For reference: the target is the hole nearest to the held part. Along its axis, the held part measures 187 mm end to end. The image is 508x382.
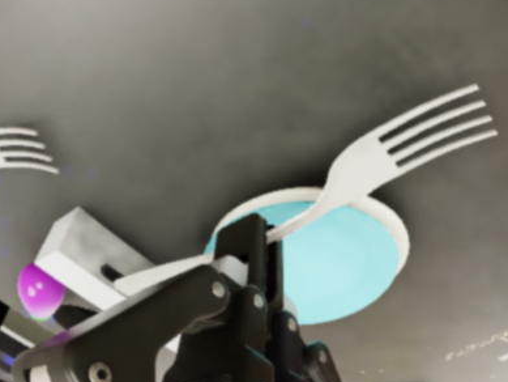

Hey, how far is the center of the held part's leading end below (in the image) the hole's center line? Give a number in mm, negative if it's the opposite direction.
5.9

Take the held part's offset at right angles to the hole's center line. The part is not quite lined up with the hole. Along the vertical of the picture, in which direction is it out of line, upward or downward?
Downward

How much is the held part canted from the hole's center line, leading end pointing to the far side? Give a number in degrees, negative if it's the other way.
-0.7

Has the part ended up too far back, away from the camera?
No

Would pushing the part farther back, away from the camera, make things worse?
No

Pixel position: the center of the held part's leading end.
(120, 290)

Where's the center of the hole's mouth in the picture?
(118, 279)

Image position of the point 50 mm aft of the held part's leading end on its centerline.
(187, 264)

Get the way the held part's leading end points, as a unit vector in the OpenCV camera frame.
[-0.77, 0.49, 0.42]

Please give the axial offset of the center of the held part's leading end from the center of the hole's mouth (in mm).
1.5 mm

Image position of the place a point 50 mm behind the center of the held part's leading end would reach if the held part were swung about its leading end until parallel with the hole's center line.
(187, 265)

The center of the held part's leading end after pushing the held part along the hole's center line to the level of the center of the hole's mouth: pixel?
(119, 291)
